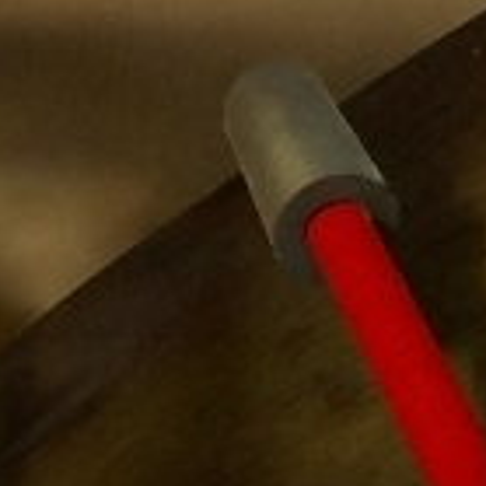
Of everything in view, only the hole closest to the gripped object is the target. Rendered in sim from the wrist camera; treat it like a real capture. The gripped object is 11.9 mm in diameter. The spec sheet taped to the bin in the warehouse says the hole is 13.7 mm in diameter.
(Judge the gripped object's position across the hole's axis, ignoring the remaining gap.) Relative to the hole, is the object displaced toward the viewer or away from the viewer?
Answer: Toward the viewer
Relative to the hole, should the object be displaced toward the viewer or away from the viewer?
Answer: Away from the viewer
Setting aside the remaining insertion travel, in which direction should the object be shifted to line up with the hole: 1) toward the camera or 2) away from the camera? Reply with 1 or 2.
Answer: 2
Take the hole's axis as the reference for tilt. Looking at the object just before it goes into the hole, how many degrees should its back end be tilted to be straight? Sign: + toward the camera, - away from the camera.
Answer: +21°
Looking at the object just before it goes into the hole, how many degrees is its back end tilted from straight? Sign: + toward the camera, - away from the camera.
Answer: -21°
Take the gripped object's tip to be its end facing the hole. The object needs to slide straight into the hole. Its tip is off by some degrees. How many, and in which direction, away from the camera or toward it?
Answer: 21 degrees, toward the camera.
